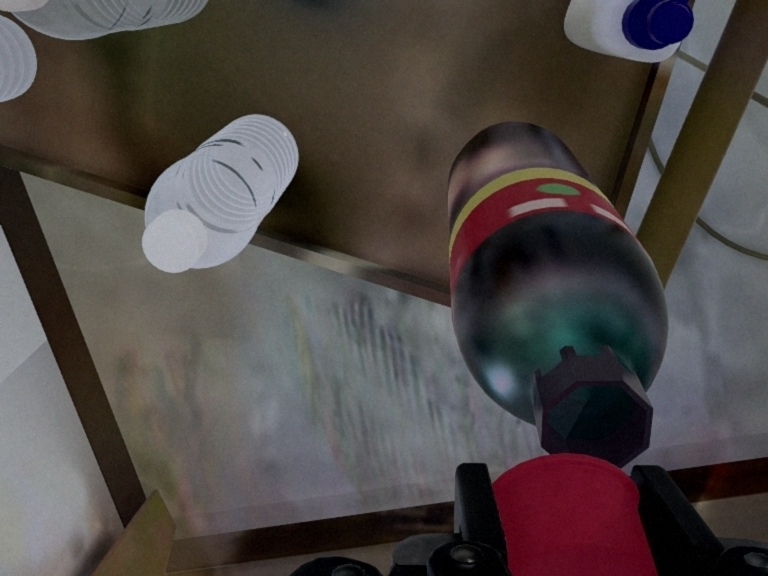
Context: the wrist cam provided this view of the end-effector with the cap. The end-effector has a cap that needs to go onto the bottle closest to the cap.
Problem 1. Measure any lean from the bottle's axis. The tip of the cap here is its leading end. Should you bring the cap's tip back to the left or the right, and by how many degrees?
The left, 2°
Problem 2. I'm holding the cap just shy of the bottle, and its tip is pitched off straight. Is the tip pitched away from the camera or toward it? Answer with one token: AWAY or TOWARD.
TOWARD
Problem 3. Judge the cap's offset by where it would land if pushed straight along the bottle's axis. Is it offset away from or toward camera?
Away
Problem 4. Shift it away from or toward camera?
Toward
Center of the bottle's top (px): [595, 428]
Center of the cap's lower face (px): [559, 511]
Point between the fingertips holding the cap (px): [556, 505]
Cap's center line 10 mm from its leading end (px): [567, 550]
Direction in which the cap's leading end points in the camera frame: [0.04, -0.51, 0.86]
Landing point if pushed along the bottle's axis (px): [546, 457]
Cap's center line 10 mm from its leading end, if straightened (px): [567, 544]
